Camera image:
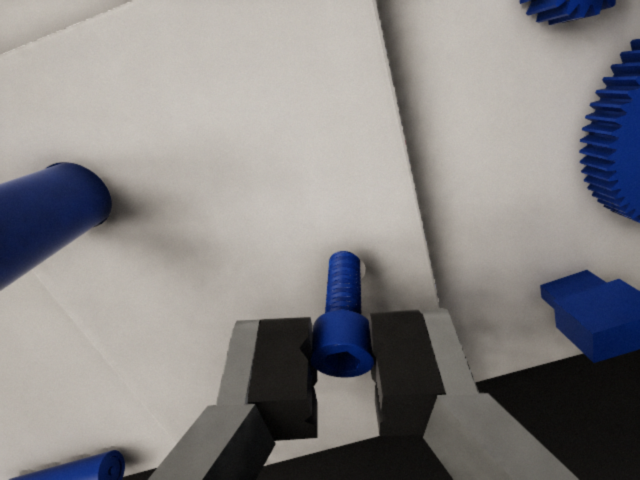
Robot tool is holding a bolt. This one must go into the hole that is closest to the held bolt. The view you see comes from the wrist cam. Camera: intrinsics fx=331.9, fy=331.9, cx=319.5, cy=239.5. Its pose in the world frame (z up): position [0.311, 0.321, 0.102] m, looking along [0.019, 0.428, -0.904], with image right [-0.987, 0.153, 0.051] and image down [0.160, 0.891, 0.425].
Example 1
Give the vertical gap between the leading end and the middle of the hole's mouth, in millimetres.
6.8

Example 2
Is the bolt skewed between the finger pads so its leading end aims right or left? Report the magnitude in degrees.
4.7° right

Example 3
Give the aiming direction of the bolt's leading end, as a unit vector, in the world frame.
[-0.16, -0.24, -0.96]

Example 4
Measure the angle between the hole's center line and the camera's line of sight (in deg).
31.5

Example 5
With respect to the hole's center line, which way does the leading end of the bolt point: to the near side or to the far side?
Near side

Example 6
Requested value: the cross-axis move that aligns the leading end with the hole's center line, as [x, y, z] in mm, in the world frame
[-1.4, 7.1, 0.0]

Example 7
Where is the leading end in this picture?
(344, 261)

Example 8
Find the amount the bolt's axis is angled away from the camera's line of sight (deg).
44.0

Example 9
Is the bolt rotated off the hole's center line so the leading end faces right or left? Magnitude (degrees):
10.7° right

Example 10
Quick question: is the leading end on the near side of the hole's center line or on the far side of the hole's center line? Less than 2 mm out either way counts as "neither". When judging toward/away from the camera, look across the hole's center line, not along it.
Near side

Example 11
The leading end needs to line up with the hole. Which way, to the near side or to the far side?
Far side

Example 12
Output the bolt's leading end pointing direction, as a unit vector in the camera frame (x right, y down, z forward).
[0.07, -0.65, 0.76]

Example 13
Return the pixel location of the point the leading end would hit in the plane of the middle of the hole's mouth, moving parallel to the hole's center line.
(341, 249)

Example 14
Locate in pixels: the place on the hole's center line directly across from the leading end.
(352, 283)

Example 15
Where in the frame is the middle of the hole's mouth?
(349, 270)

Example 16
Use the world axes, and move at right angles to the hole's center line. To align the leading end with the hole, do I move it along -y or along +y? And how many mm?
7.1 mm +y

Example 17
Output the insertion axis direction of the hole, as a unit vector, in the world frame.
[0.00, 0.00, -1.00]

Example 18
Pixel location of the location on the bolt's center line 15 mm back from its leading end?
(343, 307)
